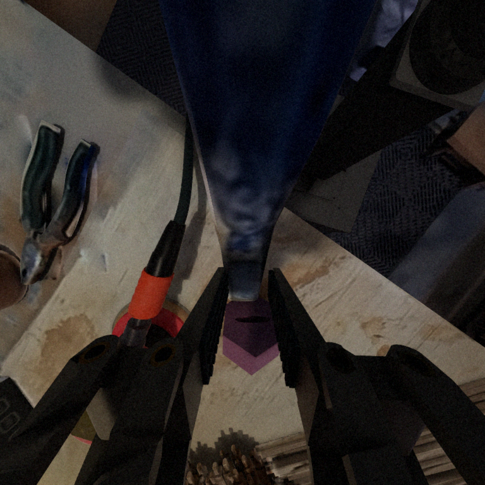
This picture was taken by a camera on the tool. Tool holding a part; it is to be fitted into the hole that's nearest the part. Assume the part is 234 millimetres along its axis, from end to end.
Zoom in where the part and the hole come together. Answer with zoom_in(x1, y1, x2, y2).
zoom_in(180, 200, 330, 350)
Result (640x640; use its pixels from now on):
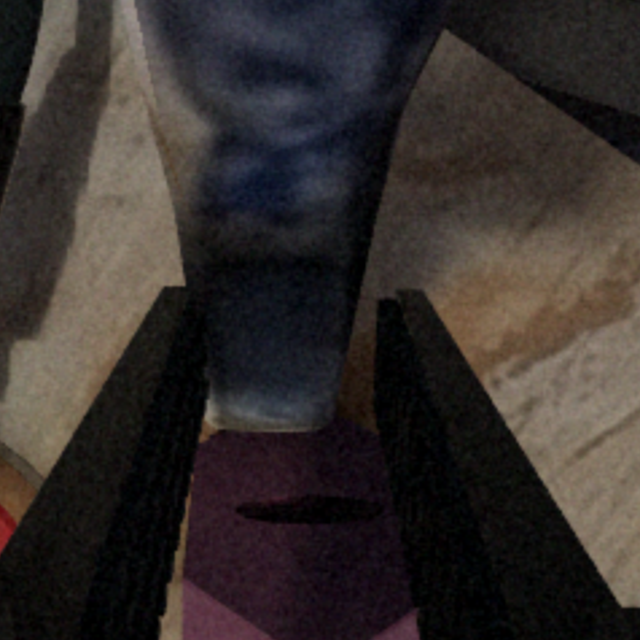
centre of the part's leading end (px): (267, 429)
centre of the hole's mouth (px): (311, 509)
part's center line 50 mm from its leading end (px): (279, 323)
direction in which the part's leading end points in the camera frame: [-0.04, 0.64, 0.77]
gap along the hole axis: 9.0 mm
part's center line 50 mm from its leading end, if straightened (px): (286, 245)
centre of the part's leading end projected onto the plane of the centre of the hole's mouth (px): (265, 455)
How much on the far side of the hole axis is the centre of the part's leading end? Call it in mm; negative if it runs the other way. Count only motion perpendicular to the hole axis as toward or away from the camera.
10.8
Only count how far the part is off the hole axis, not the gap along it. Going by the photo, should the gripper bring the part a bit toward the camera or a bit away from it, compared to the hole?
A bit toward the camera, 10.8 mm.
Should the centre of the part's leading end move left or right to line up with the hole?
right
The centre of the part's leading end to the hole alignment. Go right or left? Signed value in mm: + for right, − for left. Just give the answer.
11.6
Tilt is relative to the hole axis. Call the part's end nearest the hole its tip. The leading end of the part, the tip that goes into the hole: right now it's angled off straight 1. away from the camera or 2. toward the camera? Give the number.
1
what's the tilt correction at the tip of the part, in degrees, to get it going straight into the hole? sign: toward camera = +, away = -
+20°
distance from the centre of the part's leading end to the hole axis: 15.8 mm
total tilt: 20 degrees
